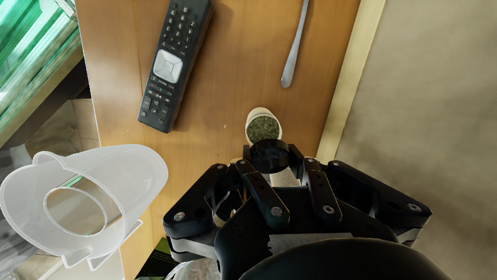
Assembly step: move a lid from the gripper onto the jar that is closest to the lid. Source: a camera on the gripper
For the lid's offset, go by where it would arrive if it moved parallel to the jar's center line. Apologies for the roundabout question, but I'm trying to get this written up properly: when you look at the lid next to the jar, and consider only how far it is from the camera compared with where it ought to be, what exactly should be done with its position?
Move it closer to the camera

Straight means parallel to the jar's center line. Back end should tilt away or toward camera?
toward

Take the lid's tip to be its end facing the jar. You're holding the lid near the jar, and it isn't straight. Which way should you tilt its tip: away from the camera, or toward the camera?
away
